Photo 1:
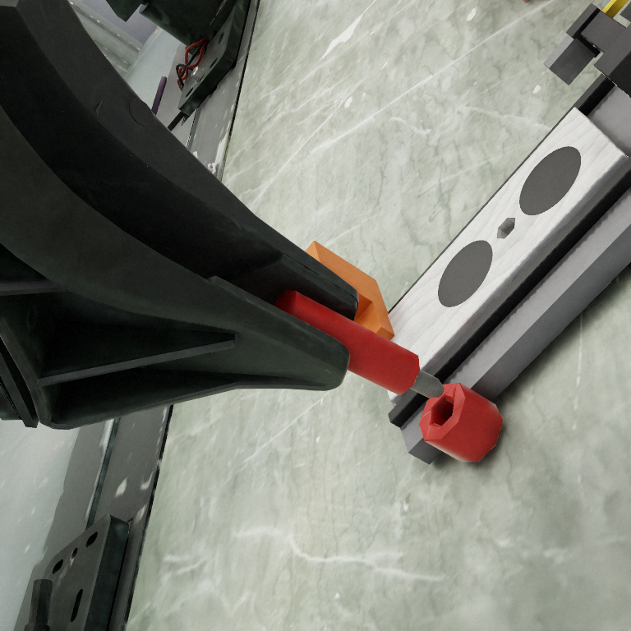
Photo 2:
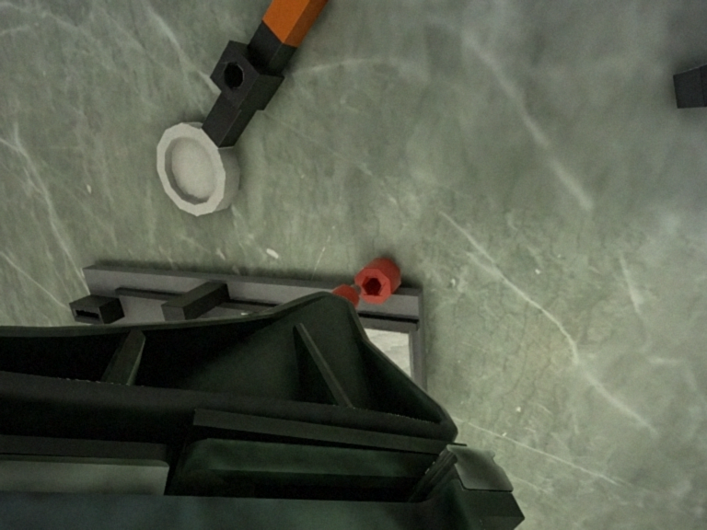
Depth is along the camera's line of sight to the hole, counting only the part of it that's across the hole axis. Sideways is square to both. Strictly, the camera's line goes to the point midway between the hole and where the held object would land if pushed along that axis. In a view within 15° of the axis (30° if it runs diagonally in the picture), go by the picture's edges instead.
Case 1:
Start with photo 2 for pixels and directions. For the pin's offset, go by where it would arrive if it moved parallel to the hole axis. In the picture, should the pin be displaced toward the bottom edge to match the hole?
Yes
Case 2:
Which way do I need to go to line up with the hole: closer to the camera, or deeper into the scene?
Closer to the camera.
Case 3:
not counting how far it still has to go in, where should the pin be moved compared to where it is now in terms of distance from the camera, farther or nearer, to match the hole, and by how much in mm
nearer, 3.4 mm
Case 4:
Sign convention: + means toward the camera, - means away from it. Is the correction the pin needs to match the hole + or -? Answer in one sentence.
The correction is +.
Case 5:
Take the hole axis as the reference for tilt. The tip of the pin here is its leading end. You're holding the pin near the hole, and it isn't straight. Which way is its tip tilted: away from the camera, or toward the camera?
away
